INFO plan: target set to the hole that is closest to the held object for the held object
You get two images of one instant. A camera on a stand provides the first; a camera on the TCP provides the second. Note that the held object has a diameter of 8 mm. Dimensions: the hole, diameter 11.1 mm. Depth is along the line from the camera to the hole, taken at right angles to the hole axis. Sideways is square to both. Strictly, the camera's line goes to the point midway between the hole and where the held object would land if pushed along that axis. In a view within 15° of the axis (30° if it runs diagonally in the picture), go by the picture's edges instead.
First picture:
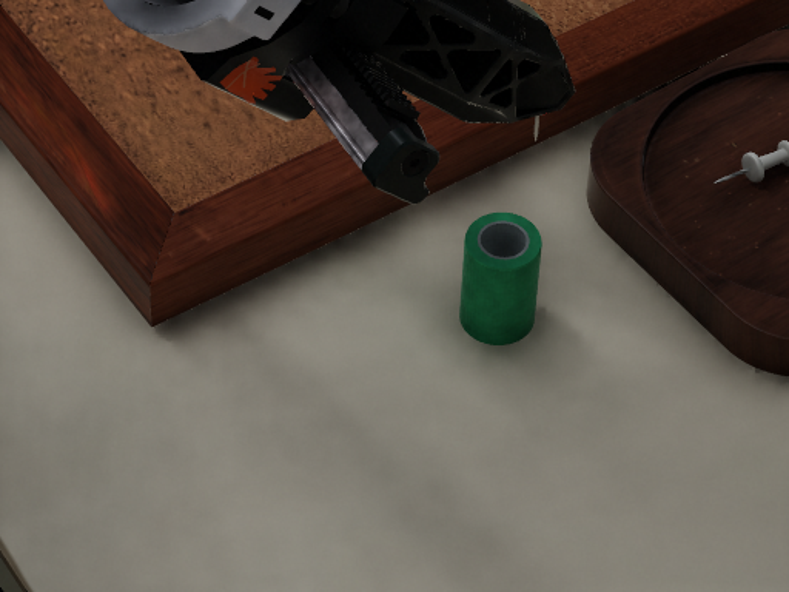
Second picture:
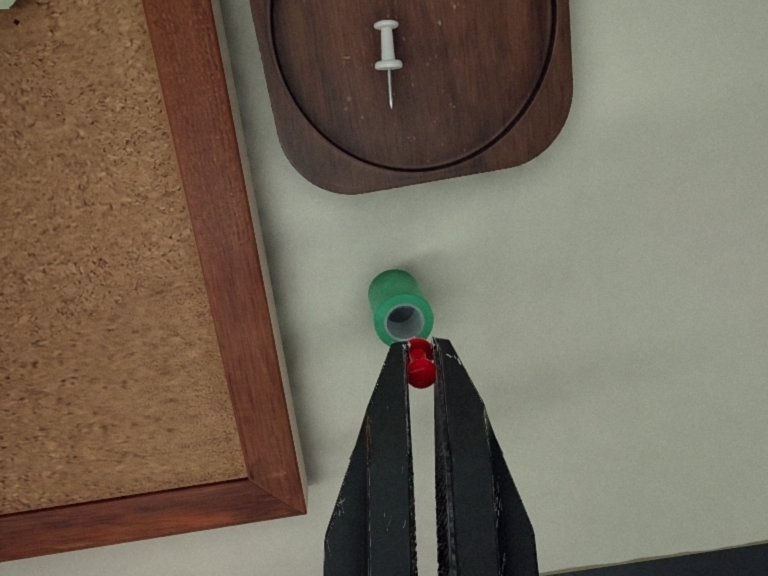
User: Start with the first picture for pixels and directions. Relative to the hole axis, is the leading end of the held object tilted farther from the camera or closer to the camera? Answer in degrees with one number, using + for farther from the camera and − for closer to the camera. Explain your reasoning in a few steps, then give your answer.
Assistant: If it were straight, the held object would be seen about 44° from end-on
It's seen about 49° from end-on
Its rear end leans 49 - 44 = 5° farther from the camera, so its leading end points closer to the camera
Answer: -5
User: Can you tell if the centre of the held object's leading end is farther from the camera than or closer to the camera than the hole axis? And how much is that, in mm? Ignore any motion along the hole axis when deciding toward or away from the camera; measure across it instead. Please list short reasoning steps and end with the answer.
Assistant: The first picture: leading end at (535,141), hole at (503,240)
The second picture: leading end at (413,335), hole at (404,322)
Let g be the gap along the axis, d the offset away from the first picture's camera, and s the offset to the right in the first picture
s ≈ 5.5 mm
In the first picture it looks 23.8 mm out along the axis: 0.67 g + 0.74 d = 23.8
In the second picture it looks 3.9 mm out along the axis: 0.38 g - 0.73 d - 0.56 s = 3.9
Solving: g = 29.3 mm, d = 5.7 mm
Answer: 5.7 mm farther
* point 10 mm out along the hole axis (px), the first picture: (505,212)
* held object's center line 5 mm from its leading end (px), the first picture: (536,125)
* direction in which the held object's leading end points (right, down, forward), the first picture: [-0.02, 0.71, 0.70]
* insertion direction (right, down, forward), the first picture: [-0.03, 0.66, 0.75]
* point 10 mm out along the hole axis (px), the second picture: (409,334)
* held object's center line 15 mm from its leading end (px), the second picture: (418,359)
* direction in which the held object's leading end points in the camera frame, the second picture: [-0.03, -0.28, 0.96]
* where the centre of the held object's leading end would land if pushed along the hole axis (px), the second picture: (399,299)
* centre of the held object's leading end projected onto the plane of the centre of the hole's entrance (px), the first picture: (527,225)
